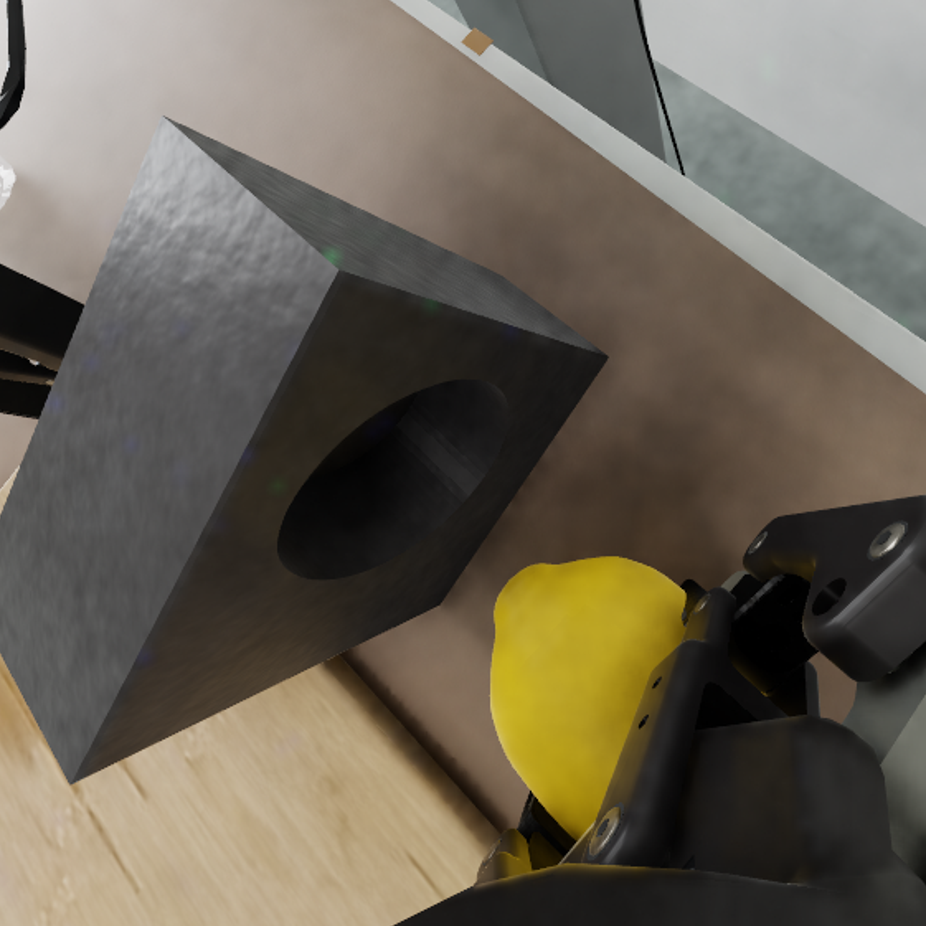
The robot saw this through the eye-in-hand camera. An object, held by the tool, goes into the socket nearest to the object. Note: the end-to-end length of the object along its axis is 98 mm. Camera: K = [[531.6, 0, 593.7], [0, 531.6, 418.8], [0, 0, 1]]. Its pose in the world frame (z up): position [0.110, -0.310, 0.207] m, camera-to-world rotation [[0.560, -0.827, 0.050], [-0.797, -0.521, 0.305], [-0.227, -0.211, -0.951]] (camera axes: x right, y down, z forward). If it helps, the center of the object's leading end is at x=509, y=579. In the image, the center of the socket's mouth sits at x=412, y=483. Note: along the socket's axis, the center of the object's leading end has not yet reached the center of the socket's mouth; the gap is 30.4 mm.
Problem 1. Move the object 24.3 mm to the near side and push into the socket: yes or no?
No. Swing the object's back end 10.1° to the near side, pivoting on its leading end. Then make that move, and guide it straight in.

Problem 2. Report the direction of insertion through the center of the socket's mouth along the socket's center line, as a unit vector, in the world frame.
[0.10, 0.99, 0.00]

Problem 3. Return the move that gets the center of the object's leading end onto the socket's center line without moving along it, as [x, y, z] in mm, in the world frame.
[6.9, -0.7, 23.3]

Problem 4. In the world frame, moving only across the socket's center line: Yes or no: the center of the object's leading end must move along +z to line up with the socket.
Yes

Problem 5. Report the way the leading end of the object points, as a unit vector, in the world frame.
[0.16, 0.97, 0.16]

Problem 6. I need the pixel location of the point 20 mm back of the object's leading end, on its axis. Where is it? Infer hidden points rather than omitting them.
x=560, y=631

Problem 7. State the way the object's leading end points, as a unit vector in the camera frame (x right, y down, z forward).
[-0.72, -0.67, 0.15]

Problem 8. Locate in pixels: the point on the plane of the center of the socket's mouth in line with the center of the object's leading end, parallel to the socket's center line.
x=440, y=509
